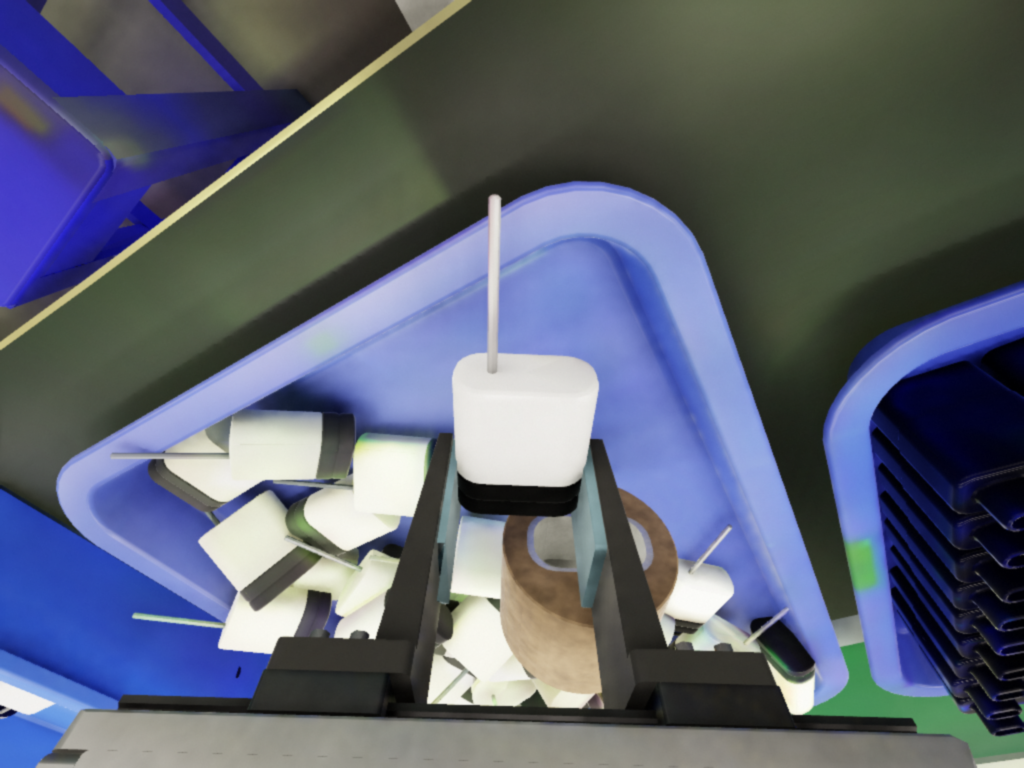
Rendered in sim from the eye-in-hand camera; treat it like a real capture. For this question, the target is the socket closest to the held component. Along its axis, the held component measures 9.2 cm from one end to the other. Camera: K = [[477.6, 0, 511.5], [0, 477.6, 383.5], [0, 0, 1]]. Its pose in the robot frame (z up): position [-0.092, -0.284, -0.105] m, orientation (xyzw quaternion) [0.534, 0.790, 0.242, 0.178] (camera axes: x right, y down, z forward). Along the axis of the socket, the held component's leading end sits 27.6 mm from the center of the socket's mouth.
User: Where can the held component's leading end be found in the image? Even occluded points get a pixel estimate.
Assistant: (518, 491)
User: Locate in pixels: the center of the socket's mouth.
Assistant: (589, 541)
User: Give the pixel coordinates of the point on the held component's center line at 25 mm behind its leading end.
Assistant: (521, 432)
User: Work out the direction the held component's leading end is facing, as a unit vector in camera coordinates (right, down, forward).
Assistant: [-0.04, 0.82, 0.57]
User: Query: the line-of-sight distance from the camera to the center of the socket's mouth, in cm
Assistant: 18.5 cm
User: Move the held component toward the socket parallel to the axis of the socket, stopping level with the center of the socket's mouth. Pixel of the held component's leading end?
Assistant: (514, 544)
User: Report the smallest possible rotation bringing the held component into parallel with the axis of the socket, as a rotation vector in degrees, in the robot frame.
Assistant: [0, 0, 0]
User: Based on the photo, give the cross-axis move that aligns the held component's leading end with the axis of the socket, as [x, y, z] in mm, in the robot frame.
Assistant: [-9.0, 25.5, -2.4]
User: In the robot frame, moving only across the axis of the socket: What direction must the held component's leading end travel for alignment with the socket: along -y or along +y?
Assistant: +y
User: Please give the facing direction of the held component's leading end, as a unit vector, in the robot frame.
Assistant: [0.94, 0.33, 0.00]
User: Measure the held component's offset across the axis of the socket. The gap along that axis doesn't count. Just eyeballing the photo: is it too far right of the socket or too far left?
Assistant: It's too far left.
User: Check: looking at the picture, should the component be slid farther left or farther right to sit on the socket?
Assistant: Farther right
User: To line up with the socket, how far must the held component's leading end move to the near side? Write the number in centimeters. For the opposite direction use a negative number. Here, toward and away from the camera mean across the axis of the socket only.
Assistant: -0.67
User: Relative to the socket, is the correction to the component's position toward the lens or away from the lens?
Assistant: Away from the lens
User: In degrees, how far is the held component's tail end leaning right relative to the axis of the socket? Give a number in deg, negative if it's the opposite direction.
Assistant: 0
